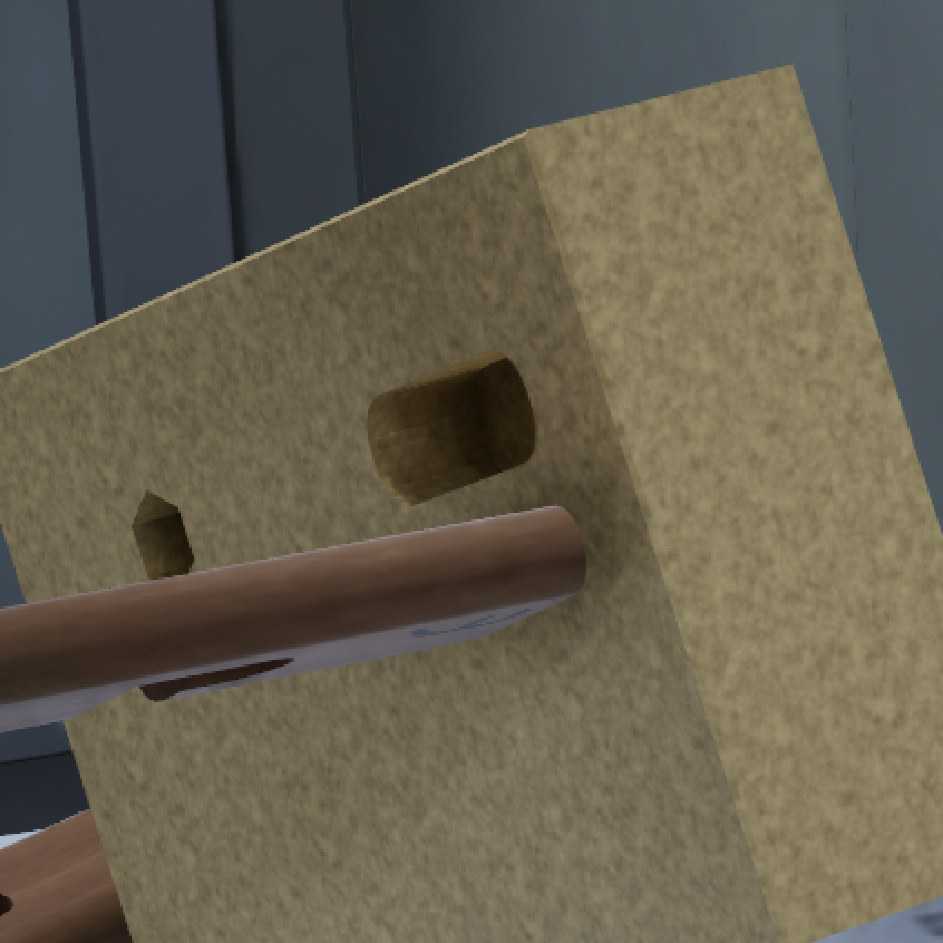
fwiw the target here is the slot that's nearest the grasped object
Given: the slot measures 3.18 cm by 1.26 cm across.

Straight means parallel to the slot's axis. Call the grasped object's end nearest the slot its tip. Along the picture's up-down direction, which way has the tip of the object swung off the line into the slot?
Downward
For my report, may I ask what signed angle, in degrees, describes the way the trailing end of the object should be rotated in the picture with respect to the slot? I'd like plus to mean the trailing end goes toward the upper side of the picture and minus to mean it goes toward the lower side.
-5°
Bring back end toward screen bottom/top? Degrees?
Toward screen bottom, 5°
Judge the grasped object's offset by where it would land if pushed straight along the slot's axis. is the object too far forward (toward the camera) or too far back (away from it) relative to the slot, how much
too far forward, 13.6 mm
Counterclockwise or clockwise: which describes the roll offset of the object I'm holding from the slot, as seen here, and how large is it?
Counterclockwise, 3°.
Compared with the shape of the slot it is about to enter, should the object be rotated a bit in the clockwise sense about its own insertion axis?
Yes
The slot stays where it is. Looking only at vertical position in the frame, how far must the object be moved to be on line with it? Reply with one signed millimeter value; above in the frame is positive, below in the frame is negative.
+16.6 mm
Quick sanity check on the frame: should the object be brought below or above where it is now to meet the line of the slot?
Above
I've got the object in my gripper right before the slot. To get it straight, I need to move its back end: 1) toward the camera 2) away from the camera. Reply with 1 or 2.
1
